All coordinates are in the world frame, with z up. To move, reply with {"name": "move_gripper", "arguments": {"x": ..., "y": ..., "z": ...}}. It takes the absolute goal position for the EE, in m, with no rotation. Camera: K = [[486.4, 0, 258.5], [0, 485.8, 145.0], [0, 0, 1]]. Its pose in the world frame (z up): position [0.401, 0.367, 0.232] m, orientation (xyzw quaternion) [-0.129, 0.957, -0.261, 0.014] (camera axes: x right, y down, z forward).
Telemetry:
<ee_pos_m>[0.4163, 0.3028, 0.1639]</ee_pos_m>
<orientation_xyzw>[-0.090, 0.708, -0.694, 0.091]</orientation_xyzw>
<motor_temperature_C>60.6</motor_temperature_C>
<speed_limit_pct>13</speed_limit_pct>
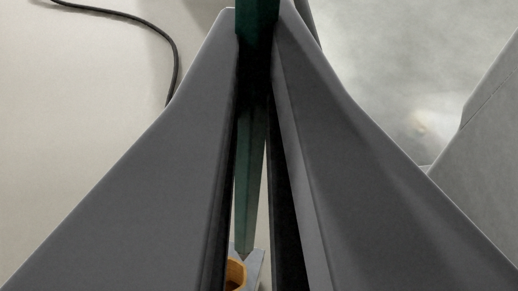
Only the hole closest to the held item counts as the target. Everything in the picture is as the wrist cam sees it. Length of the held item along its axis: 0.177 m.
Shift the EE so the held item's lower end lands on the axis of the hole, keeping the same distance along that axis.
{"name": "move_gripper", "arguments": {"x": 0.4204, "y": 0.3083, "z": 0.1639}}
